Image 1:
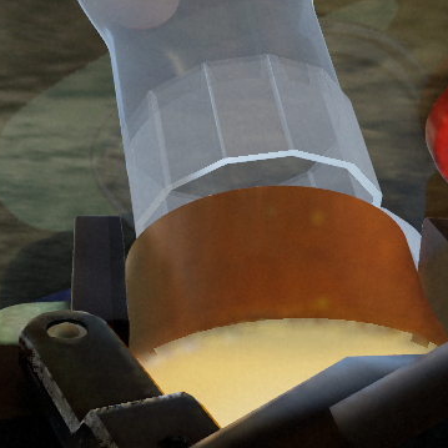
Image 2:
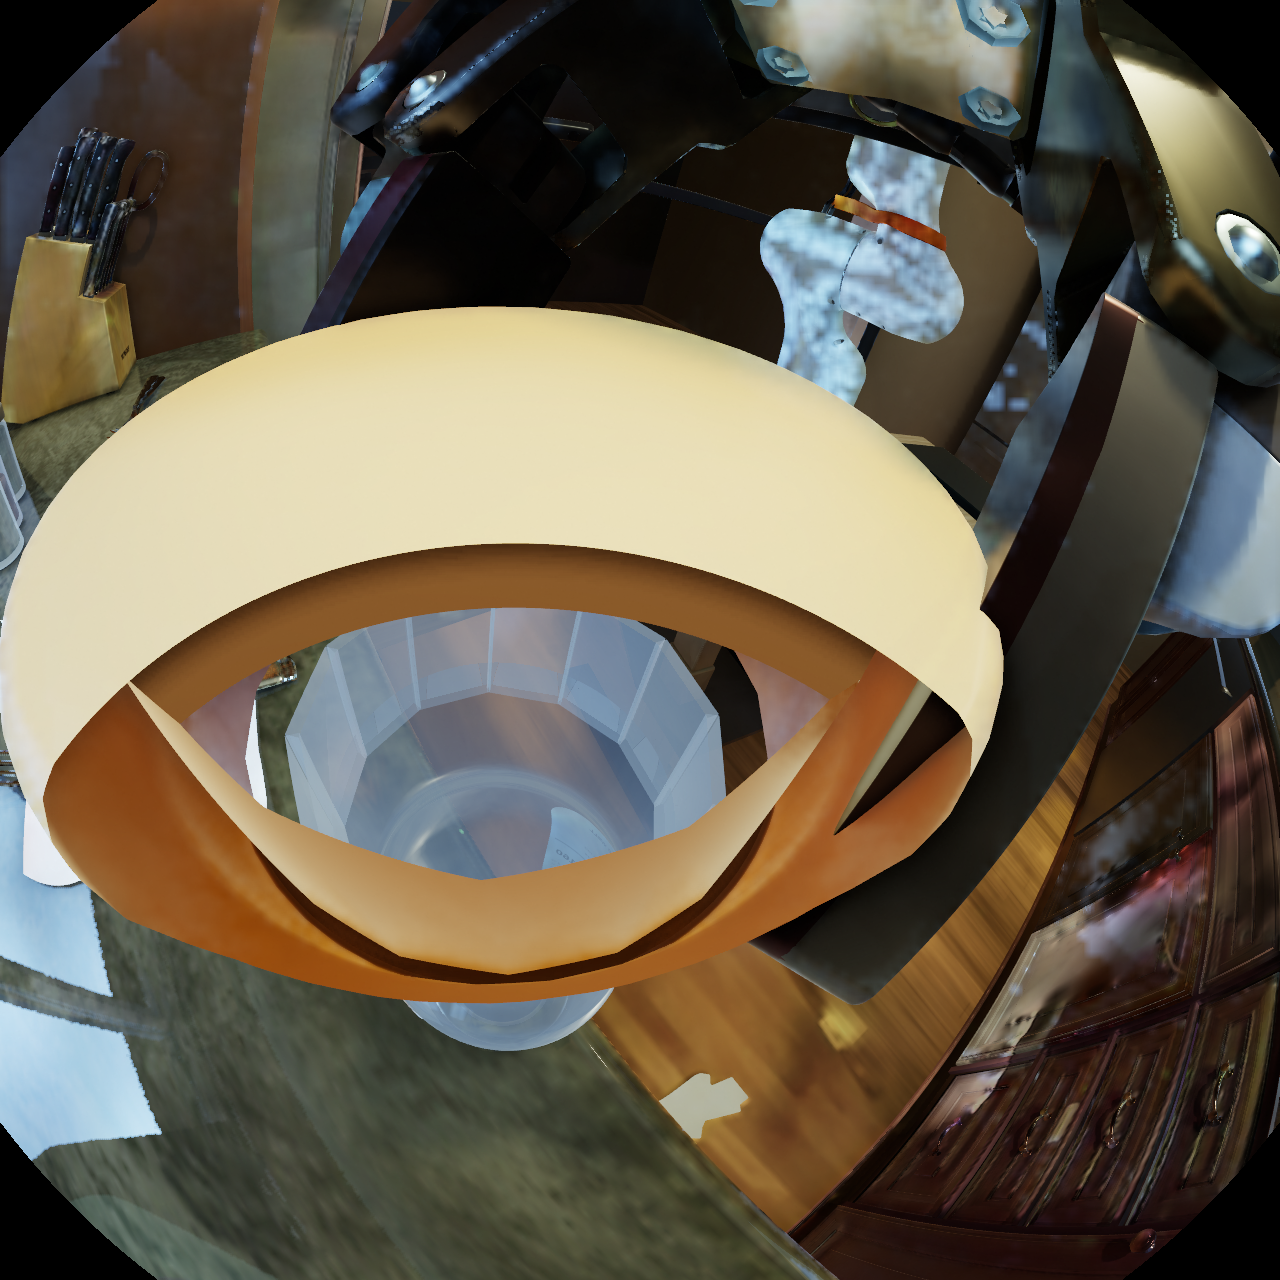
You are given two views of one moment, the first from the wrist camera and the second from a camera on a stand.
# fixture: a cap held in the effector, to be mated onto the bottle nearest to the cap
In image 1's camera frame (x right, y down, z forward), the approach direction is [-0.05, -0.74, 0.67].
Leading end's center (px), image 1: (264, 265)
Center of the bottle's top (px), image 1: (258, 227)
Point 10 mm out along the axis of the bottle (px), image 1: (270, 279)
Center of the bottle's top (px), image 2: (513, 727)
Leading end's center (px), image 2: (503, 696)
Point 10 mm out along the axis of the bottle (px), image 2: (521, 654)
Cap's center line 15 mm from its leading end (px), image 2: (500, 537)
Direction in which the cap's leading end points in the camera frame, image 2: [-0.16, 0.70, 0.70]
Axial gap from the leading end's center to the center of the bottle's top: 6 mm
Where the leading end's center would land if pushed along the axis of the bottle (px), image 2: (500, 738)
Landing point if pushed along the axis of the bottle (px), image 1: (257, 233)
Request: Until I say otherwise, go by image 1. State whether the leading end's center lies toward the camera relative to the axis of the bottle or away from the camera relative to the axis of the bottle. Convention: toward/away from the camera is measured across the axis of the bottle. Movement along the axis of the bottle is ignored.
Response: Away
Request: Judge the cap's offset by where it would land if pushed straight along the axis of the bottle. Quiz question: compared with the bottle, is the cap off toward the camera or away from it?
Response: Away from it
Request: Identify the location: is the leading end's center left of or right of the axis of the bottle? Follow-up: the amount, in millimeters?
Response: 0 mm
